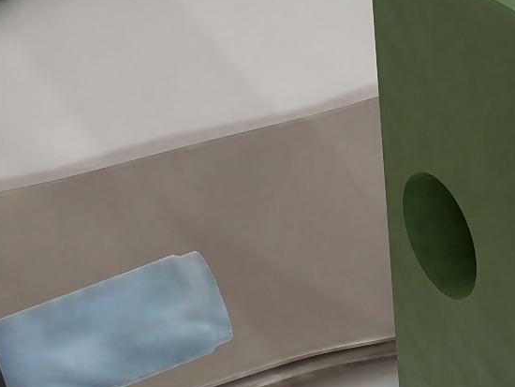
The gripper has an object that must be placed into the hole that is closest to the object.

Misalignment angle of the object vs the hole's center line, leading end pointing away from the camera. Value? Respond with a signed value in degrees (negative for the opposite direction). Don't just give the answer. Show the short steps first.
If it were straight, the object would be seen about 72° from end-on
It's seen about 79° from end-on
Its tail end leans 79 - 72 = 7° away from the camera, so its leading end points toward the camera
Answer: -7
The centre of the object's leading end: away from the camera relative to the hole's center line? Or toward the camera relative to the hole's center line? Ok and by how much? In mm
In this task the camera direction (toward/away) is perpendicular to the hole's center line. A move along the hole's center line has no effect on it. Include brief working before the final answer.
Leading end at (215, 294), hole at (438, 236)
Gap along the axis ≈ 39.8 mm
Pushed straight in, it lands at (447, 213)
Its miss has a component of 15.4 px toward the camera
Scale that way ≈ 2.81 px/mm
Offset = 15.4 / 2.81 = 5.5 mm
Answer: toward, 5.5 mm
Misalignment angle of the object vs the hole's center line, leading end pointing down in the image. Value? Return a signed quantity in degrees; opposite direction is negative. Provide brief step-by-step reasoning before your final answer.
Leading end at (215, 294)
30 mm back along its center line: (20, 369)
If it were straight, that would be at (22, 362)
The difference has a component of 5.7 px down in the image
At about 7.16 px/mm, that's 5.7 / 7.16 = 0.8 mm
Its tail end leans asin(0.8 / 30) = 2° that way, so its leading end points up in the image
Answer: -2
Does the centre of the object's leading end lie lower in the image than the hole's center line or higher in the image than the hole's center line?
higher
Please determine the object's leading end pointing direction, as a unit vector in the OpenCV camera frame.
[0.89, -0.36, 0.28]
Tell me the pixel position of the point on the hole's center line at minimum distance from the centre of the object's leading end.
(211, 317)
